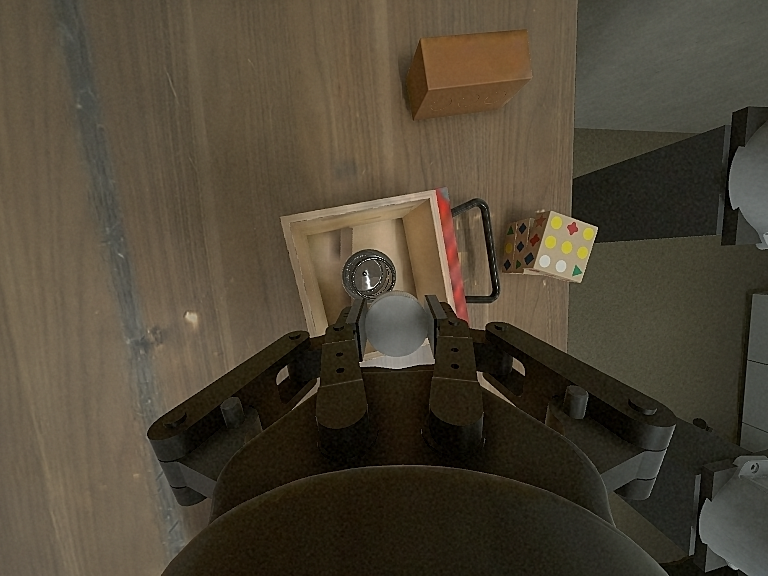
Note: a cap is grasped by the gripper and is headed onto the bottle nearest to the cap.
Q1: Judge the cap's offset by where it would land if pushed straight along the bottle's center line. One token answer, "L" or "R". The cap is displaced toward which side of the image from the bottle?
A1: R
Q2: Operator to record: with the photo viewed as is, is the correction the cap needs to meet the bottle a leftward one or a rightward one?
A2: Leftward
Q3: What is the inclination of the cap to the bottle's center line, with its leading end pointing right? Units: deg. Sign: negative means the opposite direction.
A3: 12
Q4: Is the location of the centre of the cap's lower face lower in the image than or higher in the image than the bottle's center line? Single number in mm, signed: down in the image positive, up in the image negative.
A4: 23.2
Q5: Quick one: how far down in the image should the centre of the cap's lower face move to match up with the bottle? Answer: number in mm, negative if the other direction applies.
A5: -23.2
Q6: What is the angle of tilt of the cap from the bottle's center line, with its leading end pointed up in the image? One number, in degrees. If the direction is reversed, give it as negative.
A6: 1
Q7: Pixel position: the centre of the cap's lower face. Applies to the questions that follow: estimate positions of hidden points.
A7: (396, 318)
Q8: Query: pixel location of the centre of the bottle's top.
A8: (373, 279)
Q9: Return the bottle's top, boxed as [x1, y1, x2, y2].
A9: [351, 256, 395, 301]
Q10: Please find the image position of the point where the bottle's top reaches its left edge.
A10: (351, 279)
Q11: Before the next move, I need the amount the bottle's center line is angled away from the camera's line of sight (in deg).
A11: 8°
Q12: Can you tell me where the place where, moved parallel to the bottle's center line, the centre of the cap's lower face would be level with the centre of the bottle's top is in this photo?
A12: (387, 309)
